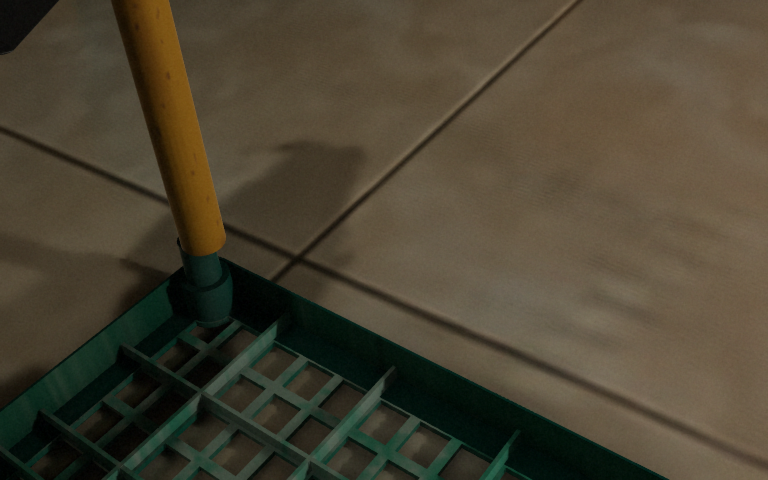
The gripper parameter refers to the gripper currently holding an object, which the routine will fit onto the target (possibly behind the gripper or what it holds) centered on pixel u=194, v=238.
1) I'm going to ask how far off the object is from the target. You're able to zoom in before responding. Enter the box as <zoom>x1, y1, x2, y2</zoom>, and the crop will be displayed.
<zoom>140, 150, 320, 330</zoom>
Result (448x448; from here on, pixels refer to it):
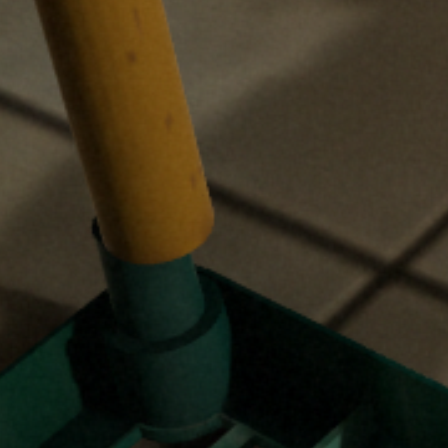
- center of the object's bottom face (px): (158, 227)
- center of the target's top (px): (135, 220)
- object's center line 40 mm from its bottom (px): (109, 41)
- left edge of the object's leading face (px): (103, 241)
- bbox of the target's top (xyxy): [92, 192, 178, 249]
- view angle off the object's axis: 52°
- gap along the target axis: 3 mm
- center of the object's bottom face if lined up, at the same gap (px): (131, 209)
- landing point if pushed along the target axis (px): (161, 238)

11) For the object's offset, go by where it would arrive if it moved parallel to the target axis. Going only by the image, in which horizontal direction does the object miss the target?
Rightward

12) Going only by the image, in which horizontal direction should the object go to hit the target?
Leftward

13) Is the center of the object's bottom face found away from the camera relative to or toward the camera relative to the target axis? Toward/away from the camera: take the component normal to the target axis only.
toward

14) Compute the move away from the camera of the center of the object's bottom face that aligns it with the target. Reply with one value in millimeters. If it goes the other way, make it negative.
+7
